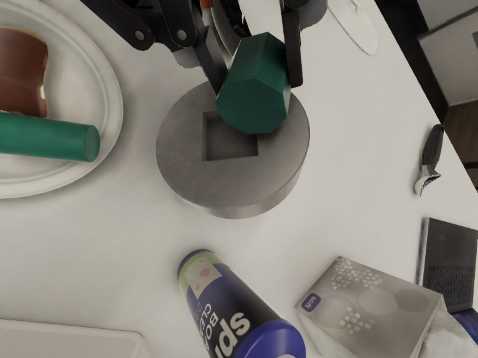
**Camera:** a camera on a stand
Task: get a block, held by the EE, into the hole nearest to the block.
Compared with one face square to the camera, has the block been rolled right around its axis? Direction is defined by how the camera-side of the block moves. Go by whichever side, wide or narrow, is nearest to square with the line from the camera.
No
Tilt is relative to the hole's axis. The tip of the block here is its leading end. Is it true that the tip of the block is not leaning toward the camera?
No
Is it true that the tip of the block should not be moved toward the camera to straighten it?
Yes
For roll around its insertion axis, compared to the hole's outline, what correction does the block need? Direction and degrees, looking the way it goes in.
Counterclockwise 13°
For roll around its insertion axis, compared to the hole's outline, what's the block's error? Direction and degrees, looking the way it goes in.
Clockwise 13°
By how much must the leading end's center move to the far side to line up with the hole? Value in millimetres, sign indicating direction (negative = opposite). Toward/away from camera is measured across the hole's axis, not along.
-6.2
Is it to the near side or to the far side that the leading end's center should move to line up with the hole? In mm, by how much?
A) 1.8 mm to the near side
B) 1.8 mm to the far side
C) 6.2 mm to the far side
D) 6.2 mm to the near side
D
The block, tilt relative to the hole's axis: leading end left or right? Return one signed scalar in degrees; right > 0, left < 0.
+8
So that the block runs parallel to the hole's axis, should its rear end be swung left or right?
Right
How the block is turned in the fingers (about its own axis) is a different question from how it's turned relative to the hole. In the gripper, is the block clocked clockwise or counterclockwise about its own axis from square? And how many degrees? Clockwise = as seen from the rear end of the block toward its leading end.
11° clockwise
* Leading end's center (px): [263, 110]
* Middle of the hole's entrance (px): [228, 132]
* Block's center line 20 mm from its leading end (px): [256, 85]
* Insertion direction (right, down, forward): [0.16, 0.36, 0.92]
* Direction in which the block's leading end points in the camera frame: [0.32, 0.50, 0.80]
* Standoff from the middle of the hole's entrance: 6.4 mm
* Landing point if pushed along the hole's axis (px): [264, 116]
